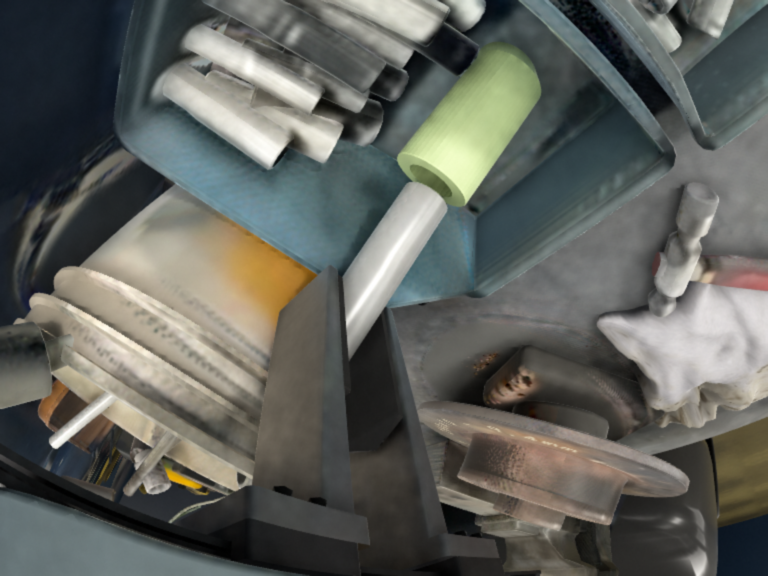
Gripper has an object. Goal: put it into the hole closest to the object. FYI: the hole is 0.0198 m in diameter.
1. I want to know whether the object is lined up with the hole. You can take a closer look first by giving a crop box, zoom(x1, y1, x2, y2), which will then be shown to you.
zoom(280, 80, 520, 320)
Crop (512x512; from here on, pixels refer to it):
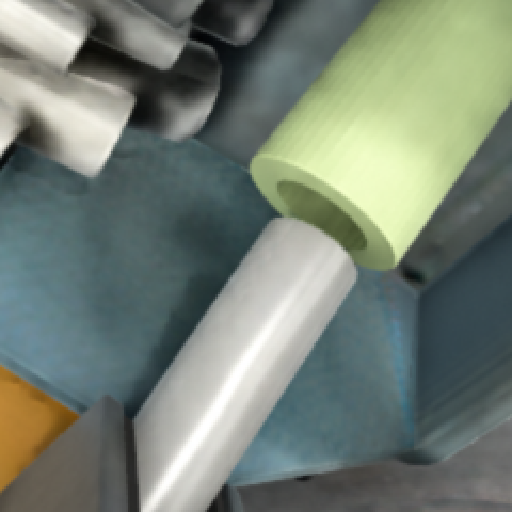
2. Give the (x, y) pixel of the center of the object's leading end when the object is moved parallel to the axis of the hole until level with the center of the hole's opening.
(330, 225)
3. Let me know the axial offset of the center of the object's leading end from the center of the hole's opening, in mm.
5.3
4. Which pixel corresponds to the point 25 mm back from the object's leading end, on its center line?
(240, 357)
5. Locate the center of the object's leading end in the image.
(314, 247)
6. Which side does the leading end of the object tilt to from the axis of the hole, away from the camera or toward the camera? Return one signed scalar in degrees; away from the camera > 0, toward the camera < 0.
6
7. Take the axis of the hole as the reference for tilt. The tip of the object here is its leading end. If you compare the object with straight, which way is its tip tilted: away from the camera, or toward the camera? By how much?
Away from the camera, 6 degrees
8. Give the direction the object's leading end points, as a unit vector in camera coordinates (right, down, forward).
[0.54, -0.83, 0.13]
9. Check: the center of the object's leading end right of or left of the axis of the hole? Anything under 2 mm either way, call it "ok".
Right
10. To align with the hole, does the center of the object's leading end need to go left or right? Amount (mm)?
2.5 mm left
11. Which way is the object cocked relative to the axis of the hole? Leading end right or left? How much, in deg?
2 degrees left
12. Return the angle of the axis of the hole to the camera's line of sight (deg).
72
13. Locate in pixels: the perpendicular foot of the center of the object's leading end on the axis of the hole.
(305, 237)
